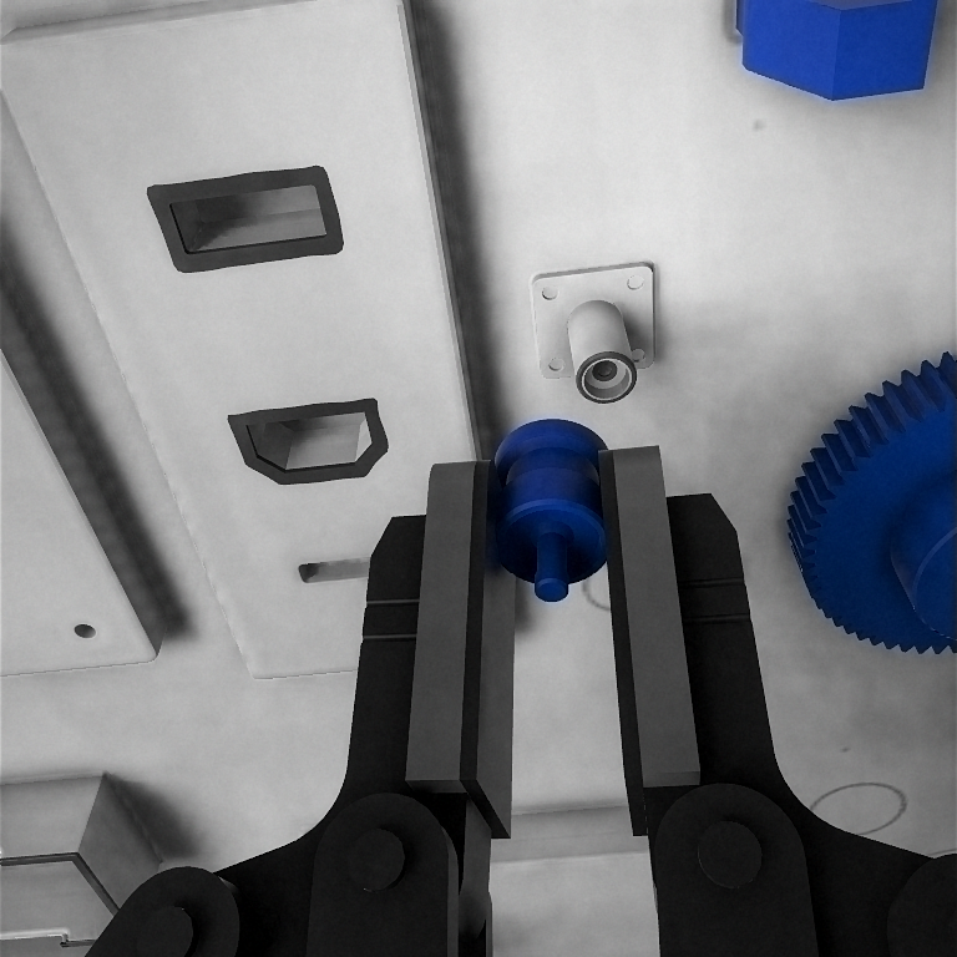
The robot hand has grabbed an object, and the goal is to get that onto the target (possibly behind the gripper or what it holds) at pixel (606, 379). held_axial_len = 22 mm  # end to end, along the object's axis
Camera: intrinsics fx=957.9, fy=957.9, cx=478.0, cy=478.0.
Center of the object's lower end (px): (552, 464)
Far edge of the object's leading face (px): (561, 507)
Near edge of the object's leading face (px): (543, 416)
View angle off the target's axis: 34 degrees
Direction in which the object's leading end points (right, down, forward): [0.07, -0.63, 0.77]

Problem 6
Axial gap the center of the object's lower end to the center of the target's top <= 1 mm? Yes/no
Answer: No
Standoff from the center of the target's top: 17 mm
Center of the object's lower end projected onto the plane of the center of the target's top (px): (543, 388)

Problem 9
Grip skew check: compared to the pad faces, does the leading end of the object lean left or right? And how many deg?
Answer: 0 degrees

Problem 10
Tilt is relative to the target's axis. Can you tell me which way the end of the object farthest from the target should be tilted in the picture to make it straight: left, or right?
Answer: Right

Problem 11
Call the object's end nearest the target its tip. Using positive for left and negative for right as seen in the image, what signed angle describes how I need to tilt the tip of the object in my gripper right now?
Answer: 5°
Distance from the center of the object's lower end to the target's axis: 9 mm
